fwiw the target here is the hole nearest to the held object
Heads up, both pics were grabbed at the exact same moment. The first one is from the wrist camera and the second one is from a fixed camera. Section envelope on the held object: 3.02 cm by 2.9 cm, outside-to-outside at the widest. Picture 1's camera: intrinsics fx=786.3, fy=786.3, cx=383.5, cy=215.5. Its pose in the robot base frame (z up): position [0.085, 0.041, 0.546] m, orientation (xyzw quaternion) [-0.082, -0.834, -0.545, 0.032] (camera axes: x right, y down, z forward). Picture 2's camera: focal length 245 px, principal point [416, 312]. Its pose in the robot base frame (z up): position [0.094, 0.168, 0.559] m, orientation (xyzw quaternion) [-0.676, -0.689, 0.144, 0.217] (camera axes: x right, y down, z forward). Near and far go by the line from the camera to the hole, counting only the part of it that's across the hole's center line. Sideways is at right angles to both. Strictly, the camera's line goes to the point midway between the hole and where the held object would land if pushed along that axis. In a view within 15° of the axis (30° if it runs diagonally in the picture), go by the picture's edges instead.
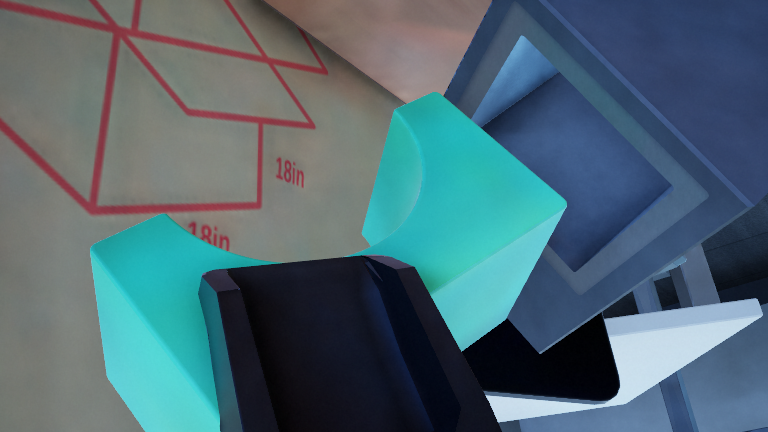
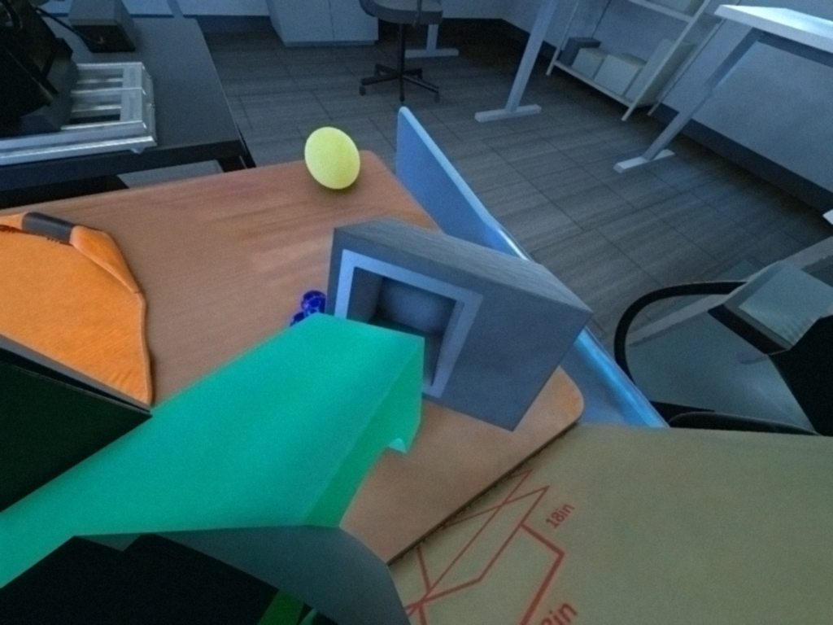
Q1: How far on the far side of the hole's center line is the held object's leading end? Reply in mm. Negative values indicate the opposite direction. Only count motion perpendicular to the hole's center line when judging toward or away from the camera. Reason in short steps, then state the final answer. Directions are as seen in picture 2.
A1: Picture 2: leading end at [370, 368], hole at [396, 330]
Picture 1: leading end at [473, 208], hole at [550, 164]
Let g be the gap along the axis, d the offset away from picture 2's camera, and s the offset to the right in picture 2
s ≈ -0.9 mm
In picture 2 it looks 12.2 mm out along the axis: 0.54 g + 0.84 d + 0.01 s = 12.2
In picture 1 it looks 14.3 mm out along the axis: 0.79 g - 0.07 d + 0.61 s = 14.3
Solving: g = 19.0 mm, d = 2.3 mm
So: 2.3

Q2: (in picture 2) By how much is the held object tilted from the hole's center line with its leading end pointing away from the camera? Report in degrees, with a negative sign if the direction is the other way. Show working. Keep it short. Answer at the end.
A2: If it were straight, the held object would be seen about 43° from end-on
It's seen about 50° from end-on
Its back end leans 50 - 43 = 7° away from the camera, so its leading end points towards the camera
So: -7

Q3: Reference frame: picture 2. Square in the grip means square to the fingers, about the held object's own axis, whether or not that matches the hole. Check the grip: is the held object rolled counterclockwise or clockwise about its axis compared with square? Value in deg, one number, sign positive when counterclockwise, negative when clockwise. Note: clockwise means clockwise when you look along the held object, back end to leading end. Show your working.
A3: Across its leading end, its midline runs from [324, 354] to [422, 383]
Square in the fingers, that would run from [324, 349] to [421, 389]
So it's rolled about 8° counterclockwise
So: 8

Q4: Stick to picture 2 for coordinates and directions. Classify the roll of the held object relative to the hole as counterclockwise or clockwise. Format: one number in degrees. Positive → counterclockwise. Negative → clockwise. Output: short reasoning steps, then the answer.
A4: Across its leading end, its midline runs from [324, 354] to [422, 383]
Matched to the hole, that would run from [324, 345] to [420, 393]
So it's rolled about 13° counterclockwise
So: 13
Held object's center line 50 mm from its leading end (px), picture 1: [221, 356]
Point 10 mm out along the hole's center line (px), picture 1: [514, 192]
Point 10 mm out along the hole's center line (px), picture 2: [386, 346]
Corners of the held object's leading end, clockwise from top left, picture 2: [316, 310], [425, 335], [420, 423], [331, 391]
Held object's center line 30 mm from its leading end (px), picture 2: [278, 476]
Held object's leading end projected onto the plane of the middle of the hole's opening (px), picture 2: [391, 334]
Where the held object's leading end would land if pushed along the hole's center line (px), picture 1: [546, 152]
